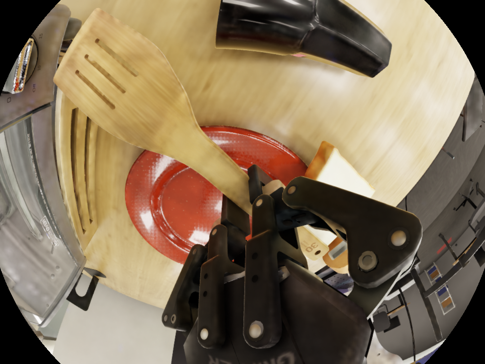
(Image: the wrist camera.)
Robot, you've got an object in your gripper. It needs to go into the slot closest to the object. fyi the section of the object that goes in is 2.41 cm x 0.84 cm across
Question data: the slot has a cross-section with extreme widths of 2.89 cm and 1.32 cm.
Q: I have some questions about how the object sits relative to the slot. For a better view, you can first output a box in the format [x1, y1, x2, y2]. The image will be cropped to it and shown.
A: [270, 200, 370, 300]
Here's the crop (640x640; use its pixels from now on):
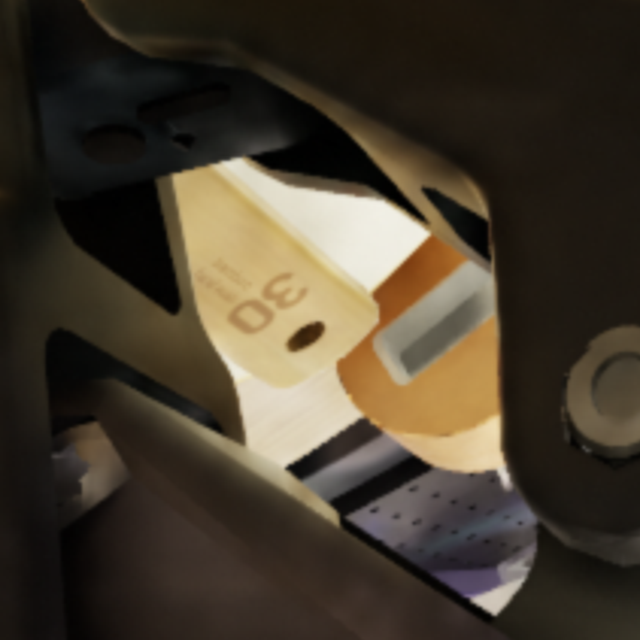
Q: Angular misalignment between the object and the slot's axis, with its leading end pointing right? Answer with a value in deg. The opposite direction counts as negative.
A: 0
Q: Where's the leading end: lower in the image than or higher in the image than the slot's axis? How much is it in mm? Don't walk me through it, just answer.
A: 12.5 mm lower
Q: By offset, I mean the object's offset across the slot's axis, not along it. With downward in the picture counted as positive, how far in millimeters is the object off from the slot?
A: +12.5 mm
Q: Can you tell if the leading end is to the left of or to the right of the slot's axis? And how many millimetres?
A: 16.1 mm left
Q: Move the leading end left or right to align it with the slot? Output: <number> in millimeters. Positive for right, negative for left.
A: 16.1
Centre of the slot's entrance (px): (444, 316)
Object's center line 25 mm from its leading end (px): (277, 302)
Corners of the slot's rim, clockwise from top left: (376, 337), (481, 252), (513, 293), (405, 381)
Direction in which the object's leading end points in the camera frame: [0.68, 0.59, 0.44]
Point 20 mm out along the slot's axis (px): (414, 283)
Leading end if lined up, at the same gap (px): (386, 252)
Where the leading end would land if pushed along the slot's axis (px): (395, 400)
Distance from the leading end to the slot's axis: 20.4 mm
